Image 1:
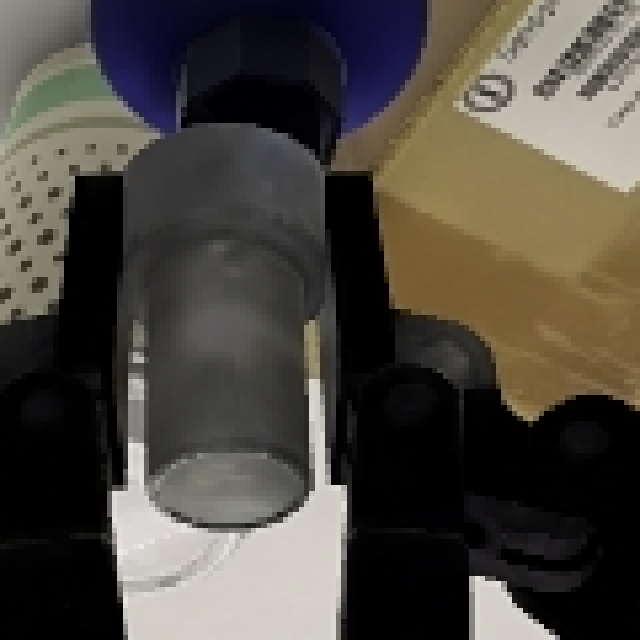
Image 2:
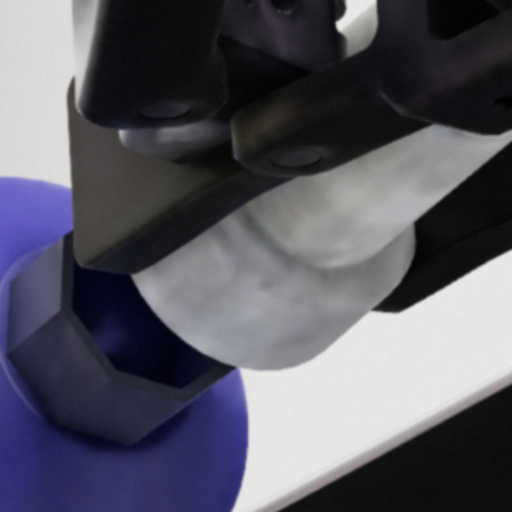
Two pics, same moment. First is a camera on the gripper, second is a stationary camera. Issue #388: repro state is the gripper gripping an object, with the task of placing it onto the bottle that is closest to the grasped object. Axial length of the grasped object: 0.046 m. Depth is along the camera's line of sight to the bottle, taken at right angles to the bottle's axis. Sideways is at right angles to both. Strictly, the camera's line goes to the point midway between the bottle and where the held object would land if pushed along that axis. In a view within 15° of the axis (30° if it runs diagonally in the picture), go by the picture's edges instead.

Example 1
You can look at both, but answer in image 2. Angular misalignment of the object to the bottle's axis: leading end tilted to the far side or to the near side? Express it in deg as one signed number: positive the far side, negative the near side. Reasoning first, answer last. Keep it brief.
If it were straight, the object would be seen about 42° from end-on
It's seen about 41° from end-on
Its back end leans 42 - 41 = 1° to the near side, so its leading end points to the far side
Answer: 1
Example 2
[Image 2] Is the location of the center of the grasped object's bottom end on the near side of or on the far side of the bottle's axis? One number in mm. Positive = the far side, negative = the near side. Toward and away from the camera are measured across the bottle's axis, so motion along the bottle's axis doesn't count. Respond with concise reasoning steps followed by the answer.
Image 2: leading end at (233, 247), bottle at (151, 300)
Image 1: leading end at (223, 198), bottle at (259, 134)
Let g be the gap along the axis, d the offset away from image 2's camera, and s the offset downward in image 2
s ≈ 1.2 mm
In image 2 it looks 10.3 mm out along the axis: 0.65 g + 0.76 d = 10.3
In image 1 it looks -5.0 mm across the axis (right is positive): -0.79 d - 0.61 s = -5.0
Solving: g = 9.5 mm, d = 5.4 mm
Answer: 5.4
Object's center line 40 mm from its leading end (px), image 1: (228, 451)
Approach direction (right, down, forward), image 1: [-0.09, -0.76, 0.64]
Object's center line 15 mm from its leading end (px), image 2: (307, 186)
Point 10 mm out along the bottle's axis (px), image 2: (199, 261)
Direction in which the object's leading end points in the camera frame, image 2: [-0.51, 0.41, 0.76]
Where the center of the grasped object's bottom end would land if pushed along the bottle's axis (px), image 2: (188, 284)
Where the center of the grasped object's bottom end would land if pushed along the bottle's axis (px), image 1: (223, 148)
